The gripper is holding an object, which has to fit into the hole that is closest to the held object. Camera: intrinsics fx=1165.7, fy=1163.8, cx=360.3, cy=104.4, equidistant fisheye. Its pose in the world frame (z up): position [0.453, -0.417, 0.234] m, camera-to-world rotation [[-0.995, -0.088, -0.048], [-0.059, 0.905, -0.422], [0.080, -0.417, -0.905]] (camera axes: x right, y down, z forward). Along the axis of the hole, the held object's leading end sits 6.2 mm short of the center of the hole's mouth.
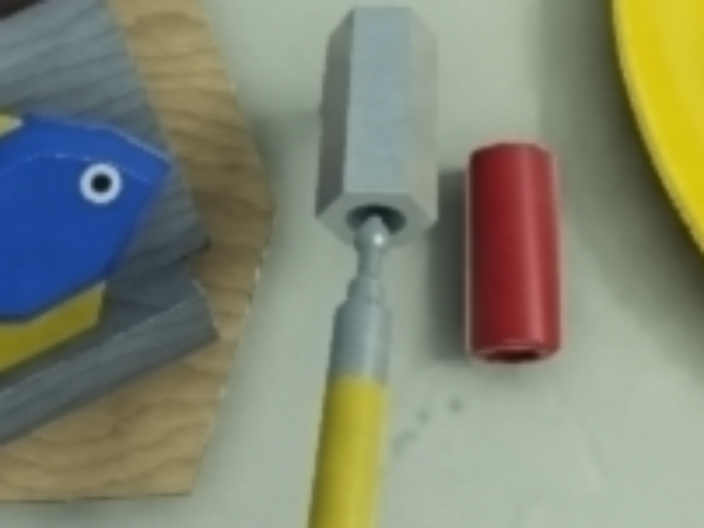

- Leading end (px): (375,218)
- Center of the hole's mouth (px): (375,220)
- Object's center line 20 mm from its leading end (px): (362,329)
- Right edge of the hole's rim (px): (406,221)
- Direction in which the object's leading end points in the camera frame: [0.10, -0.78, 0.61]
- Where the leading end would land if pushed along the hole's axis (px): (376,186)
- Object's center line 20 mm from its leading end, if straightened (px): (370,330)

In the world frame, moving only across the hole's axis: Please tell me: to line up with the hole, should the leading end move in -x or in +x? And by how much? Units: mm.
1.0 mm -x

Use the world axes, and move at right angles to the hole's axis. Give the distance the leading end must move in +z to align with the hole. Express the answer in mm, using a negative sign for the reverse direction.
-10.6

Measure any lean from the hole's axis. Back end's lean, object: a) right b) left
b

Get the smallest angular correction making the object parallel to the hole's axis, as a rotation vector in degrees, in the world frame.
[-1, -1, 3]

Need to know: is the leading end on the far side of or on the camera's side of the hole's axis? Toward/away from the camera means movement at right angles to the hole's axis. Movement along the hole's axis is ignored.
Camera's side

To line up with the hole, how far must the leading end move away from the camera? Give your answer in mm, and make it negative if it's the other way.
+10.9

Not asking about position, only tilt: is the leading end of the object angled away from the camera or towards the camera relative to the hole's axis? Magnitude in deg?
1.0 degrees away

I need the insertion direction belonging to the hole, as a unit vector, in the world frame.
[0.00, -0.98, -0.21]
